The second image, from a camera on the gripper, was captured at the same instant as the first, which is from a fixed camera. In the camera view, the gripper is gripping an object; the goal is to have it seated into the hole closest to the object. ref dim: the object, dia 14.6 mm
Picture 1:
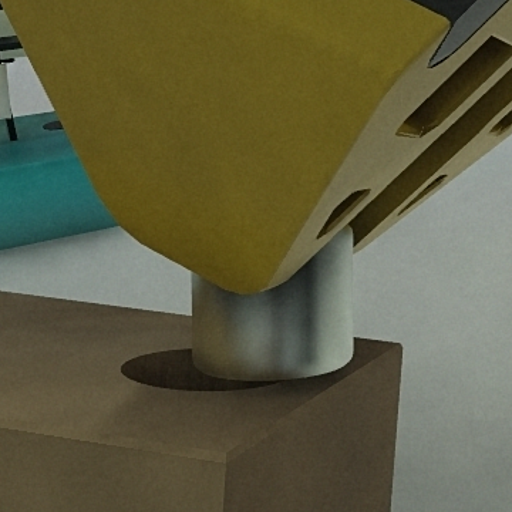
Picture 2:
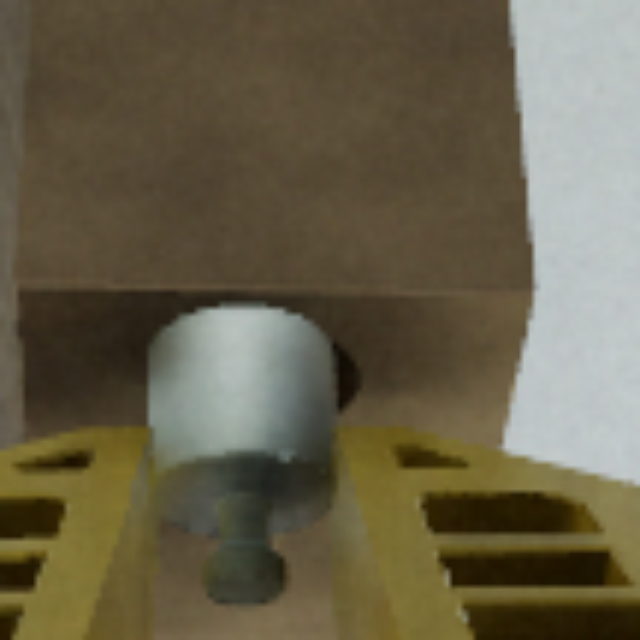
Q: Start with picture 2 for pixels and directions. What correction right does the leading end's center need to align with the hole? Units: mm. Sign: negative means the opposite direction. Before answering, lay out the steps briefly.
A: Leading end at (240, 349), hole at (265, 381)
Gap along the axis ≈ 0.7 mm
Pushed straight in, it lands at (240, 342)
Its miss has a component of 24.0 px left
Scale that way ≈ 12.58 px/mm
Offset = 24.0 / 12.58 = 1.9 mm
Final answer: 1.9
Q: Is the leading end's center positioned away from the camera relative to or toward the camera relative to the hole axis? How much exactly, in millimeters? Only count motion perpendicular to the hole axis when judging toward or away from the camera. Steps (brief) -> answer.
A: Picture 2: leading end at (240, 349), hole at (265, 381)
Picture 1: leading end at (274, 363), hole at (209, 368)
Let g be the gap along the axis, d the offset away from picture 2's camera, and s the offset to the right in picture 2
s ≈ -1.9 mm
In picture 2 it looks -2.5 mm out along the axis: 0.83 g + 0.56 d = -2.5
In picture 1 it looks 5.8 mm across the axis (right is positive): -0.91 d - 0.42 s = 5.8
Solving: g = 0.7 mm, d = -5.5 mm
Final answer: toward, 5.5 mm
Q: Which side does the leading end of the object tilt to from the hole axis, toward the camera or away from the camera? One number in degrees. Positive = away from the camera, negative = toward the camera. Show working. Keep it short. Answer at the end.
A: If it were straight, the object would be seen about 55° from end-on
It's seen about 60° from end-on
Its rear end leans 60 - 55 = 5° away from the camera, so its leading end points toward the camera
Final answer: -5
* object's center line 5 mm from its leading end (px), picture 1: (274, 310)
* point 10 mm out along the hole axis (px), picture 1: (215, 261)
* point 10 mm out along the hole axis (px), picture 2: (265, 488)
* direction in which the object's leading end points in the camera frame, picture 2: [-0.02, -0.82, 0.57]
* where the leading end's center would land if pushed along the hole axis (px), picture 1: (274, 370)
